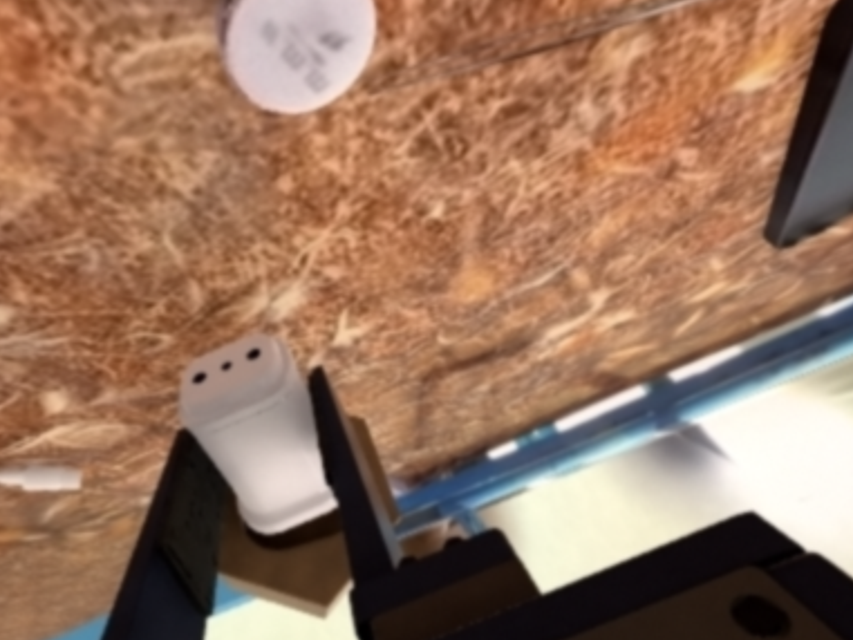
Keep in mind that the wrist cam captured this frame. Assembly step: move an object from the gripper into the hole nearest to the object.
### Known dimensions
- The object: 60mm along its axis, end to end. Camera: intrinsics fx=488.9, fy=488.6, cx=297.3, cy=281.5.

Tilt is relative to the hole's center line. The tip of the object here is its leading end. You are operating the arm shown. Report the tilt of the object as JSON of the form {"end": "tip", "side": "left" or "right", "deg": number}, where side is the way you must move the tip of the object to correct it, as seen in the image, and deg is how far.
{"end": "tip", "side": "left", "deg": 18.9}

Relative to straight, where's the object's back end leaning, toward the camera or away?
It's leaning away from the camera.
